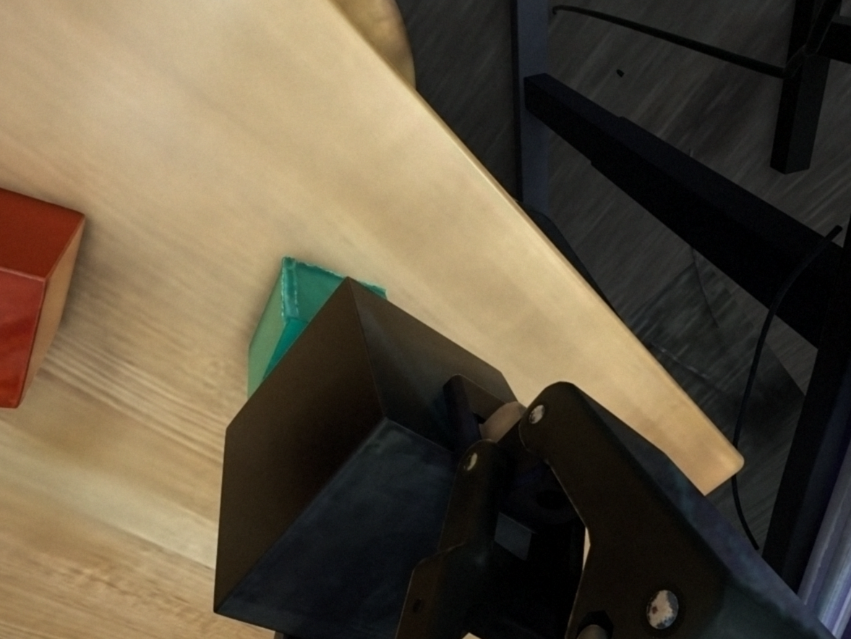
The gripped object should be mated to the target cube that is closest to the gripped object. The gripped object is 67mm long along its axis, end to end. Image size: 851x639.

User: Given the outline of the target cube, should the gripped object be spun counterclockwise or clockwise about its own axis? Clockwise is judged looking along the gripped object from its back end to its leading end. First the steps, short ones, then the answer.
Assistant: Across its leading end, its midline runs from (310, 465) to (430, 326)
Matched to the target cube, that would run from (330, 472) to (410, 316)
So it's rolled about 14° clockwise
Answer: Counterclockwise
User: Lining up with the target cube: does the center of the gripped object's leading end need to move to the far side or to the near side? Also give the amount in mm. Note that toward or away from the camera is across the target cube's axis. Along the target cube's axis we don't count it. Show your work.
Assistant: Leading end at (368, 398), target cube at (324, 383)
Gap along the axis ≈ 20.7 mm
Pushed straight on, it lands at (359, 363)
Its miss has a component of 12.4 px to the near side
Scale that way ≈ 2.25 px/mm
Offset = 12.4 / 2.25 = 5.5 mm
Answer: Far side, 5.5 mm
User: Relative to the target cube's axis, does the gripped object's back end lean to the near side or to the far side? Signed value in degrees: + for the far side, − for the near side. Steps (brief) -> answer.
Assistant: Leading end at (368, 398)
50 mm back along its center line: (394, 511)
If it were straight, that would be at (395, 514)
The difference has a component of 3.3 px to the near side
At about 2.59 px/mm, that's 3.3 / 2.59 = 1.3 mm
Its back end leans asin(1.3 / 50) = 1° that way, so its leading end points to the far side
Answer: -1
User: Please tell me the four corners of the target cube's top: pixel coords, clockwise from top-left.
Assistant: (285, 315), (407, 350), (358, 441), (241, 416)
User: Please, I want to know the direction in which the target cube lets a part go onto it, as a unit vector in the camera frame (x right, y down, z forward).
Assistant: [-0.22, -0.50, 0.84]
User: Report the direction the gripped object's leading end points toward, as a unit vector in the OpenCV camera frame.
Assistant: [-0.22, -0.48, 0.85]
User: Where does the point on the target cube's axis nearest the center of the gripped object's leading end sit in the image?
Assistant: (330, 420)
